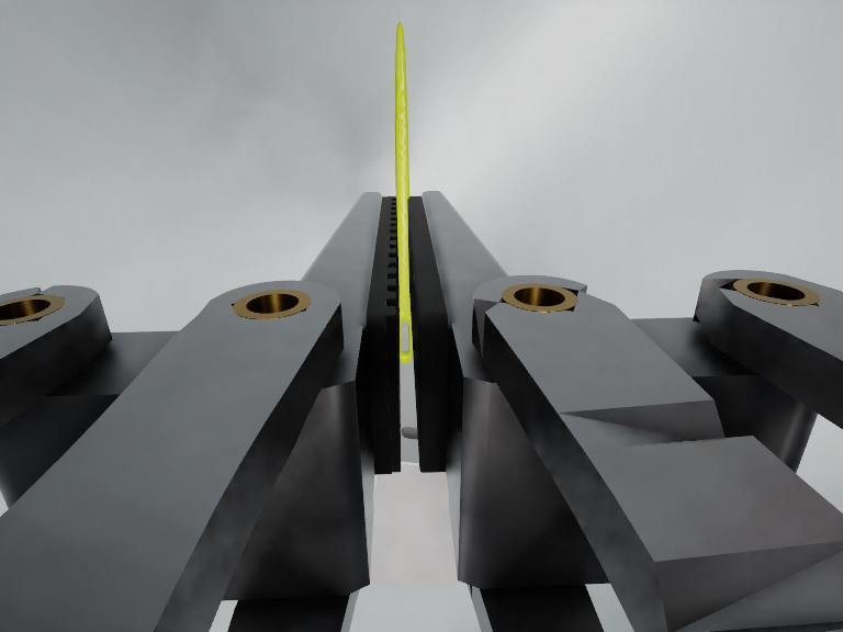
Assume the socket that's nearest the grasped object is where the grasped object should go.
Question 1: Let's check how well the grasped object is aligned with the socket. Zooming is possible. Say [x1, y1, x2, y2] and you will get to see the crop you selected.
[280, 230, 520, 470]
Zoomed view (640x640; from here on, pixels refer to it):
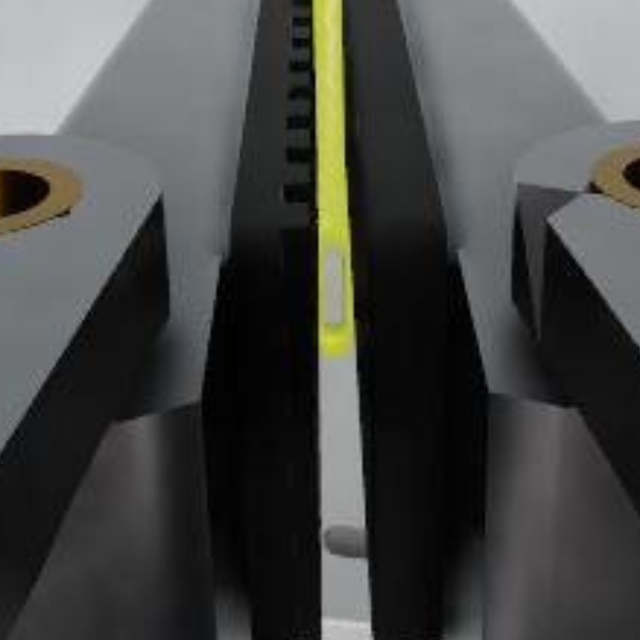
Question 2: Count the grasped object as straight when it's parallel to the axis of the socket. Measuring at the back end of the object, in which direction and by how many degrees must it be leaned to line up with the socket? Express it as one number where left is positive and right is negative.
-11°
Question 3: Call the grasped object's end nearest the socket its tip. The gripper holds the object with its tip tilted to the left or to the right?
The tip is tilted to the right.
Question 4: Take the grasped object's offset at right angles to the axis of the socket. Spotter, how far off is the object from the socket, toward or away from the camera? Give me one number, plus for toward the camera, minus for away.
-2 mm
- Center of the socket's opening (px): (353, 542)
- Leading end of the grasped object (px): (334, 356)
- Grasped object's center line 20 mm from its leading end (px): (330, 159)
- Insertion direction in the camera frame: [-0.19, 0.86, 0.46]
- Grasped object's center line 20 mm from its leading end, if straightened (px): (375, 162)
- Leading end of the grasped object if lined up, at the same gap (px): (392, 382)
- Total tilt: 11°
